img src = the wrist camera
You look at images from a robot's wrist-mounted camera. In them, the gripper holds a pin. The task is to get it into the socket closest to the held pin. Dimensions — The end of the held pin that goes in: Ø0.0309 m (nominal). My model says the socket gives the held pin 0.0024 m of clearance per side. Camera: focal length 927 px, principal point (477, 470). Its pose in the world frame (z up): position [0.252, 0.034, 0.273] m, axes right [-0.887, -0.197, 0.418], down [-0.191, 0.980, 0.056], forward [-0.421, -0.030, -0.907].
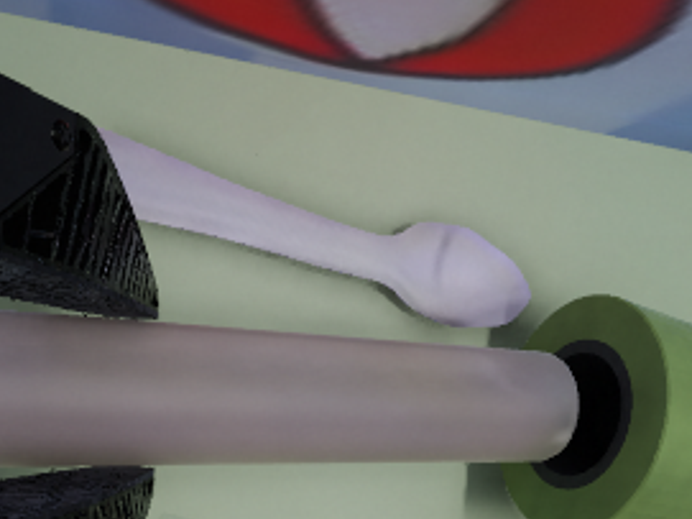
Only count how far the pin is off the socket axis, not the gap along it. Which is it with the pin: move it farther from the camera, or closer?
Move it closer to the camera, 3 mm.

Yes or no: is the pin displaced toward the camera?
No

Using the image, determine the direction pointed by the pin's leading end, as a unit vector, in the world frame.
[-0.96, -0.19, -0.19]

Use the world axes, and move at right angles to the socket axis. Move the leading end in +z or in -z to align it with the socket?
+z

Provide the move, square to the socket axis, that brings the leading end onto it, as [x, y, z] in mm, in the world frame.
[-0.6, 0.4, 2.7]

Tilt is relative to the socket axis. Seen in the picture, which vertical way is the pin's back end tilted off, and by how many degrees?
Down, 9°
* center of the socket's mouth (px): (574, 414)
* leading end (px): (545, 406)
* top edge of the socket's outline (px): (589, 351)
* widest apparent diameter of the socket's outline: 125 px
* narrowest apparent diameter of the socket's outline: 86 px
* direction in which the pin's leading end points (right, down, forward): [0.81, -0.01, 0.59]

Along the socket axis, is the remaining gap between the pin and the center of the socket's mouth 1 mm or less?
no
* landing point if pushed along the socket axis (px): (567, 412)
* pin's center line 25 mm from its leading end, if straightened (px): (475, 390)
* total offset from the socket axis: 3 mm
